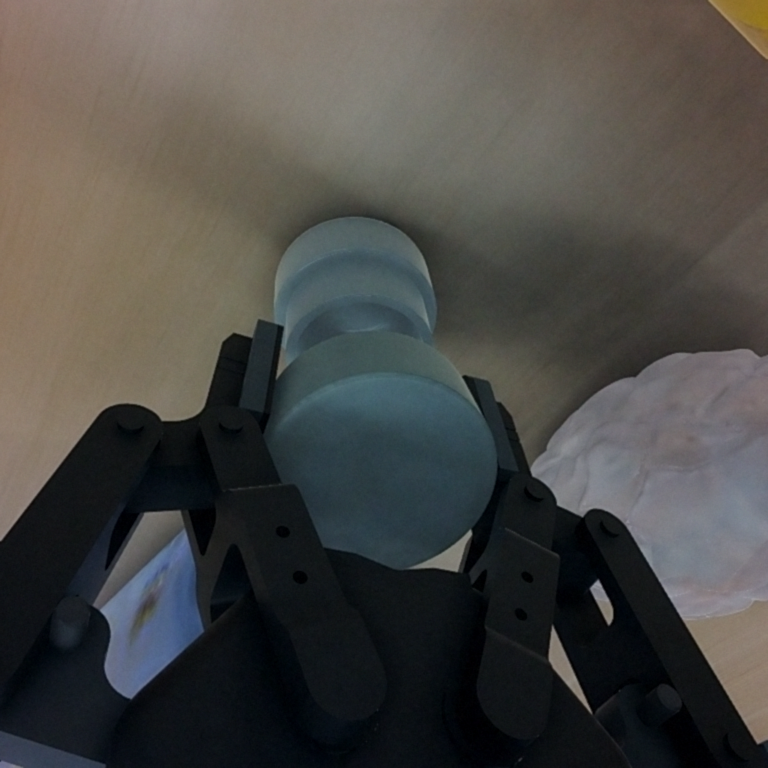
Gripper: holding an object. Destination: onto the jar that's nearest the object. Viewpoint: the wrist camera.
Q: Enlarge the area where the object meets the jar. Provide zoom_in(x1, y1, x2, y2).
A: zoom_in(200, 160, 620, 580)
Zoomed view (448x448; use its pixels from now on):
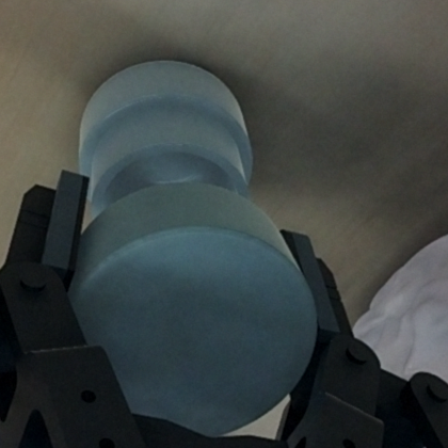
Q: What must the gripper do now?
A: Swing the object's rear end 3.2° left and 14.1° away from the camera, pivoting on its leading end. Move the object 5.3 mm away from the camera. Then push it straight on.
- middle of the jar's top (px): [171, 209]
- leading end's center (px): [179, 287]
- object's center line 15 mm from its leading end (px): [187, 322]
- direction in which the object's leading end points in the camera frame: [-0.13, -0.45, 0.88]
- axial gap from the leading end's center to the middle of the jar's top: 35.8 mm
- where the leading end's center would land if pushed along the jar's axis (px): [169, 194]
